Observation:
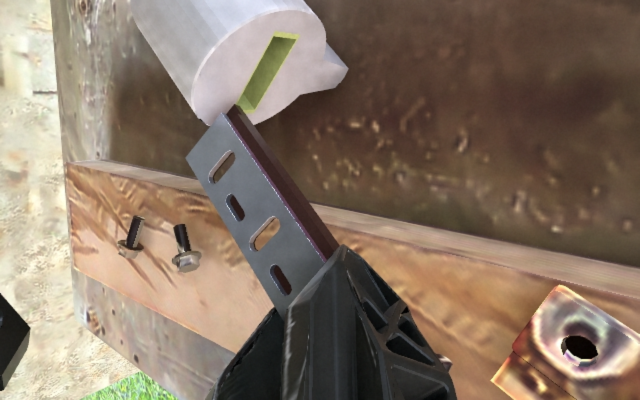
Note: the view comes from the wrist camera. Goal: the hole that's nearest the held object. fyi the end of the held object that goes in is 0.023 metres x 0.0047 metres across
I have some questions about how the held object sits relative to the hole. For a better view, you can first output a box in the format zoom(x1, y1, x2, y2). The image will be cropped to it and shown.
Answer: zoom(80, 0, 440, 360)
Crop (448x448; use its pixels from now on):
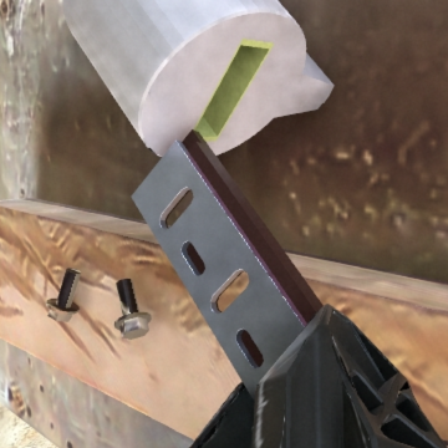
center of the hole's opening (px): (228, 94)
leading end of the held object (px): (164, 164)
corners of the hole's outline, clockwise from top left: (241, 45), (269, 48), (217, 136), (189, 137)
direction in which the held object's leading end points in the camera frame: [-0.54, -0.74, 0.40]
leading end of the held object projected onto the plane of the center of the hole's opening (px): (158, 156)
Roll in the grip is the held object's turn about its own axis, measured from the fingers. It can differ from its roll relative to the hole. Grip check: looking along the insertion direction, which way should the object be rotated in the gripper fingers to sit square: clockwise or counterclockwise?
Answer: Counterclockwise
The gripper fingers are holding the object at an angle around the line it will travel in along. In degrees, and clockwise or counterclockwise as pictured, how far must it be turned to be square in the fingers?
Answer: 5.0 degrees, counterclockwise
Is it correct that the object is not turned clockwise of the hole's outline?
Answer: No
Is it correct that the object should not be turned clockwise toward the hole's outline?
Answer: Yes
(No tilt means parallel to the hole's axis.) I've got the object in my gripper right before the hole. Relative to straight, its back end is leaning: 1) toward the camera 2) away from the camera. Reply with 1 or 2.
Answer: 1
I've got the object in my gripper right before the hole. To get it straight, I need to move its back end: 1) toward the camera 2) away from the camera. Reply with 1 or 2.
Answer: 2
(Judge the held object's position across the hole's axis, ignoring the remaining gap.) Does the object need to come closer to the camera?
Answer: Yes.
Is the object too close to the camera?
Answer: No.
